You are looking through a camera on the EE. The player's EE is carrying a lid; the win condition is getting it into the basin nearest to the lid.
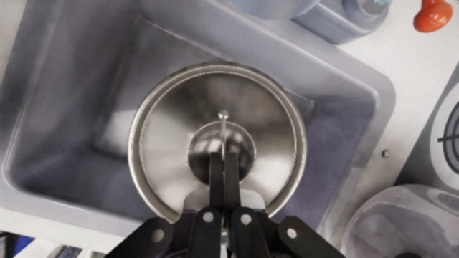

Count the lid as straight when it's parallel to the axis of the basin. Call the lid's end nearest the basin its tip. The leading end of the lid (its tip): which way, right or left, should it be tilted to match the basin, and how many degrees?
Left, 3°
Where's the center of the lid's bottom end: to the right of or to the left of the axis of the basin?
right
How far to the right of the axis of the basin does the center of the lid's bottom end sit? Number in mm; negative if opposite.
3
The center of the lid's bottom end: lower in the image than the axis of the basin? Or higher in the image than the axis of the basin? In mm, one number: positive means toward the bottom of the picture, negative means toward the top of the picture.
12
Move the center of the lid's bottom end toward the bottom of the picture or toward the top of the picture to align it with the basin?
up
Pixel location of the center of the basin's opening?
[216, 134]
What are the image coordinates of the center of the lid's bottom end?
[221, 151]
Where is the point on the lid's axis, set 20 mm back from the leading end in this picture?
[223, 160]
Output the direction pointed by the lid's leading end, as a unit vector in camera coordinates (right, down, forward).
[-0.10, -0.15, 0.98]
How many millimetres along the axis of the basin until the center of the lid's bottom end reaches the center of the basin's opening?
Can't tell exactly when looking along the axis: probably 0 to 5 mm. A look from the side would settle it.
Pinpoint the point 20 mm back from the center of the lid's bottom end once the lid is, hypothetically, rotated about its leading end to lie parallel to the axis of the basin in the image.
[224, 160]
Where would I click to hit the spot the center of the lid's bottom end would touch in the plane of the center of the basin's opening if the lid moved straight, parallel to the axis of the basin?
[220, 150]
